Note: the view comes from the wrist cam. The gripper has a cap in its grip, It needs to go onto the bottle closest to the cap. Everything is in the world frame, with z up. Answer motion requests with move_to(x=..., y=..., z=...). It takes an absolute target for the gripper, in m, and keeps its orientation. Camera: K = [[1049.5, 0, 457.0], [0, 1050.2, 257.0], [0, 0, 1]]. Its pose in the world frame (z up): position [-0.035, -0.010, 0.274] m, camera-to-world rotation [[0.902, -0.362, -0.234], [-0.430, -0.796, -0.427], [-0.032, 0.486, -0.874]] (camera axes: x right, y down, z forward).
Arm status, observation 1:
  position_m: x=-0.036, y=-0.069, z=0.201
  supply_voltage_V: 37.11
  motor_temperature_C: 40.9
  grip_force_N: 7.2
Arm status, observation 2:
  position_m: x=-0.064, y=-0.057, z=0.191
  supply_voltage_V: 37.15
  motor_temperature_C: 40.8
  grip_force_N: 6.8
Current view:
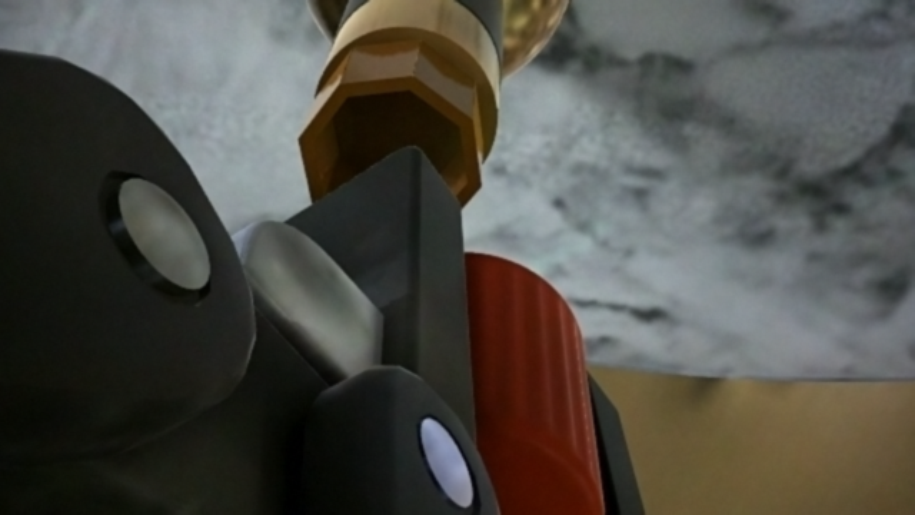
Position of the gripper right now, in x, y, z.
x=-0.064, y=-0.057, z=0.191
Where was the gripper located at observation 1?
x=-0.036, y=-0.069, z=0.201
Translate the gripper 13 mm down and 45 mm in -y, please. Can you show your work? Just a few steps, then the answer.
Now at x=-0.064, y=-0.057, z=0.191
Move by x=0.000, y=-0.045, z=-0.013
x: -0.064 + 0.000 = -0.064
y: -0.057 - 0.045 = -0.102
z: 0.191 - 0.013 = 0.178
Answer: move_to(x=-0.064, y=-0.102, z=0.178)
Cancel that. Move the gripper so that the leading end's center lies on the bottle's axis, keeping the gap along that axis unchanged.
move_to(x=-0.066, y=-0.044, z=0.191)
